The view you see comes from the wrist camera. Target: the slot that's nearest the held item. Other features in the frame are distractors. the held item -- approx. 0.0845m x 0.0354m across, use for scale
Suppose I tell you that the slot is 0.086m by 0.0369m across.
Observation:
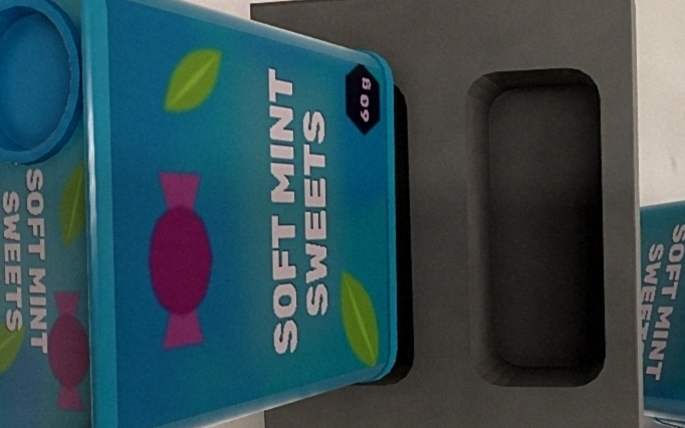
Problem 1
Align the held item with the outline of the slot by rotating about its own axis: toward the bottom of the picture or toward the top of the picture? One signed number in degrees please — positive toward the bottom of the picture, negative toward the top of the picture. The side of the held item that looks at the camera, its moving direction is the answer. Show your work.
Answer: Across its leading end, its midline runs from (333, 54) to (338, 378)
Matched to the slot, that would run from (331, 54) to (340, 378)
So it's rolled about 1° toward the bottom of the picture
Final answer: -1

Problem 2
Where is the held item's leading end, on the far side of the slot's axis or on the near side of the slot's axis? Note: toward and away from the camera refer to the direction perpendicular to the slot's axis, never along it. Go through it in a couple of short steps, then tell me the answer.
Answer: Leading end at (335, 217), slot at (347, 233)
Gap along the axis ≈ 20.1 mm
Pushed straight in, it lands at (359, 217)
Its miss has a component of 13.2 px to the near side
Scale that way ≈ 3.39 px/mm
Offset = 13.2 / 3.39 = 3.9 mm
Final answer: Near side

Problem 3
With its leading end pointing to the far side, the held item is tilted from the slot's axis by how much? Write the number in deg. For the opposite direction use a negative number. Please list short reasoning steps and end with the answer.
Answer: If it were straight, the held item would be seen about 19° from end-on
It's seen about 32° from end-on
Its tail end leans 32 - 19 = 13° to the far side, so its leading end points to the near side
Final answer: -13

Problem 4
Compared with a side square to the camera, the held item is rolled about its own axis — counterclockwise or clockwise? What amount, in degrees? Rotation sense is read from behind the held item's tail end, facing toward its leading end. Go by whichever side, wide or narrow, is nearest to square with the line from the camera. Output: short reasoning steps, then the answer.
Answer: Across its leading end, its midline runs from (333, 54) to (338, 378)
Square to the camera, that would run from (334, 54) to (337, 378)
So it's rolled about 0°
Final answer: 0 degrees

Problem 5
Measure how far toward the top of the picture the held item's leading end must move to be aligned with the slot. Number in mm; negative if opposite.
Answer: -4.6

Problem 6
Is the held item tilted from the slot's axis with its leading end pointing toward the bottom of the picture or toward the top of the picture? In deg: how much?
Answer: Down, 1 degree

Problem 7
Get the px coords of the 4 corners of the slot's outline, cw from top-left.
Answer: (280, 84), (406, 76), (415, 385), (290, 384)

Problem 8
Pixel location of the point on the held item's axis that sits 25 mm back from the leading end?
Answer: (278, 217)

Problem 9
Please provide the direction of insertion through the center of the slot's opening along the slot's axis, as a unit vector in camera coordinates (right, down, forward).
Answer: [0.20, -0.05, 0.98]

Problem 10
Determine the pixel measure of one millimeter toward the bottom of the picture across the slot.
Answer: 3.5

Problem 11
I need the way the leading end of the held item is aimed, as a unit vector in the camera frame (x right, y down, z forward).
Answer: [0.42, -0.04, 0.91]

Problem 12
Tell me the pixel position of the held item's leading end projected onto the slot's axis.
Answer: (322, 235)
